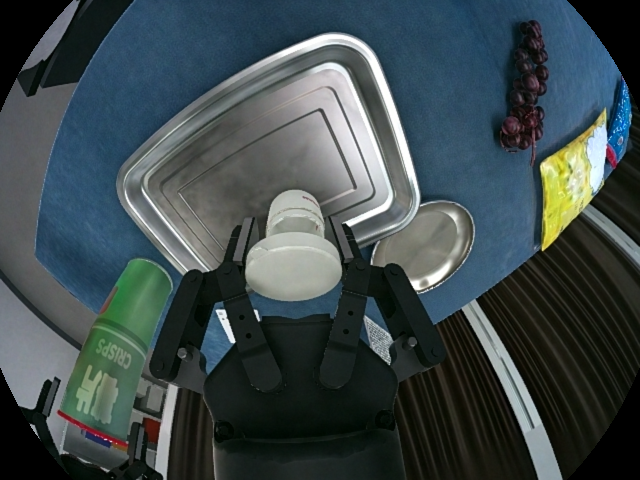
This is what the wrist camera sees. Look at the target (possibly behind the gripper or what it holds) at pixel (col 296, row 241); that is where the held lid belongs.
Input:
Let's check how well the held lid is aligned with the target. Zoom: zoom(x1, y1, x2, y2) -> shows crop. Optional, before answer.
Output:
zoom(220, 140, 420, 340)
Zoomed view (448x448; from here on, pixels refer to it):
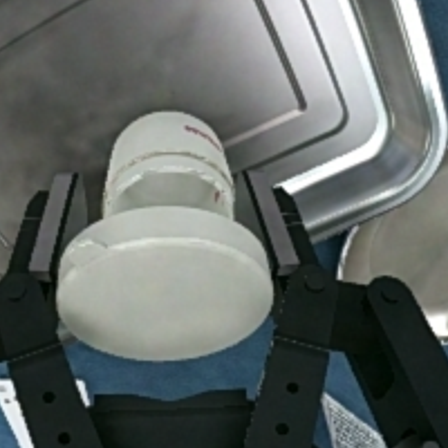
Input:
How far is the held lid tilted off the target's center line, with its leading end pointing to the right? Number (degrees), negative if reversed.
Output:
0
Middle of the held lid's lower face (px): (163, 277)
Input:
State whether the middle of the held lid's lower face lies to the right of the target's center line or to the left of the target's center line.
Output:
Left
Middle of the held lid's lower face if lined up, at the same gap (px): (176, 317)
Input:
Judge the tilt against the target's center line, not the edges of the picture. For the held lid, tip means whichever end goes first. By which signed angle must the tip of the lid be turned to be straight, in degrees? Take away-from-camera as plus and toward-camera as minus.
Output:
+13°
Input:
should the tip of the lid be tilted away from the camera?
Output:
yes
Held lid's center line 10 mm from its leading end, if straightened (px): (165, 305)
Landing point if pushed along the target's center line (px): (161, 190)
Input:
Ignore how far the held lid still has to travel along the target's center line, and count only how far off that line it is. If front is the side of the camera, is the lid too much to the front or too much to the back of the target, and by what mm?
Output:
Too much to the front, 14.2 mm.
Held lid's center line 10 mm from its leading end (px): (165, 311)
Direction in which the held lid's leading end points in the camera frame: [-0.11, -0.74, 0.66]
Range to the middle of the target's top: 17.8 cm
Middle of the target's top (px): (170, 226)
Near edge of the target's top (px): (168, 166)
